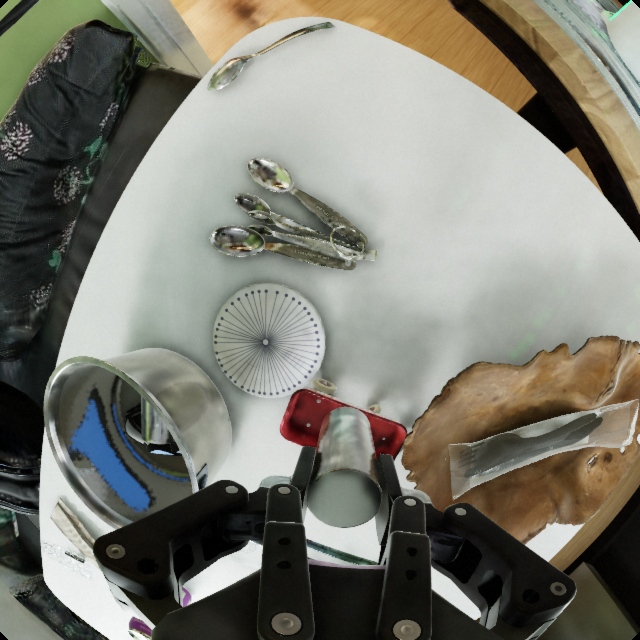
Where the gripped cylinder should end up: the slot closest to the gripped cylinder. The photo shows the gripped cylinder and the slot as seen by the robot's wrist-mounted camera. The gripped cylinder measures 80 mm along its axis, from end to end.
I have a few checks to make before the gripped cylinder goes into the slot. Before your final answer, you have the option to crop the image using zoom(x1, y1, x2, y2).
zoom(130, 280, 440, 590)
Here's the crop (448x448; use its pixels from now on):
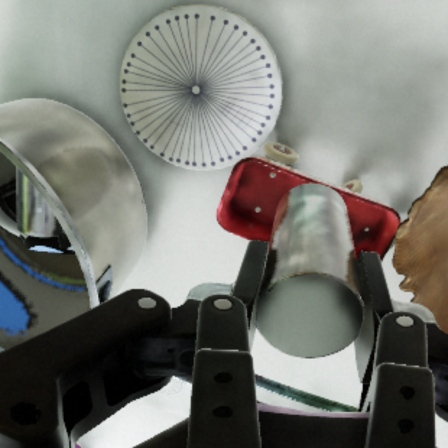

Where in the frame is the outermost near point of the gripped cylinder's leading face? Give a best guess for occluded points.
(312, 182)

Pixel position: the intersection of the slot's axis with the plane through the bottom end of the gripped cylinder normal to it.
(307, 257)

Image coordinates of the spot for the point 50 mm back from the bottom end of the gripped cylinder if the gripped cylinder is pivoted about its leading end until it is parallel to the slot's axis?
(310, 275)

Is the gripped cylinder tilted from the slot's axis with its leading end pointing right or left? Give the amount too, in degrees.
0°

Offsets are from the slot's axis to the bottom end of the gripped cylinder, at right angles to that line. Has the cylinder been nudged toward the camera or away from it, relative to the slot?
Toward it

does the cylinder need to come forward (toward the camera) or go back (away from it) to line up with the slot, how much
back, 22.0 mm

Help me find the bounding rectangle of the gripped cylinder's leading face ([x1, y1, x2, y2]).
[276, 182, 347, 247]

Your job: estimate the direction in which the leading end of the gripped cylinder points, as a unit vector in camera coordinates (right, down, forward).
[0.08, -0.04, 1.00]

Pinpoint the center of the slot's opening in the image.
(308, 222)

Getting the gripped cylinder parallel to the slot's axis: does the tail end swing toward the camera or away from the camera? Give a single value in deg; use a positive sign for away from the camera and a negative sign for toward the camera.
3

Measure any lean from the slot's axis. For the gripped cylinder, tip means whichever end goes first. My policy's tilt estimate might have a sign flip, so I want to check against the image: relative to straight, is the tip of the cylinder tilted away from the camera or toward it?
The tip is tilted away from the camera.

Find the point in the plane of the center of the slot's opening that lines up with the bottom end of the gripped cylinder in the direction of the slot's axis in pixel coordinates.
(312, 186)

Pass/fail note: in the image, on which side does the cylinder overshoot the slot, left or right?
Right

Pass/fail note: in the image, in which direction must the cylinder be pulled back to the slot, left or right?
Left

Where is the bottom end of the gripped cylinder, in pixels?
(311, 216)
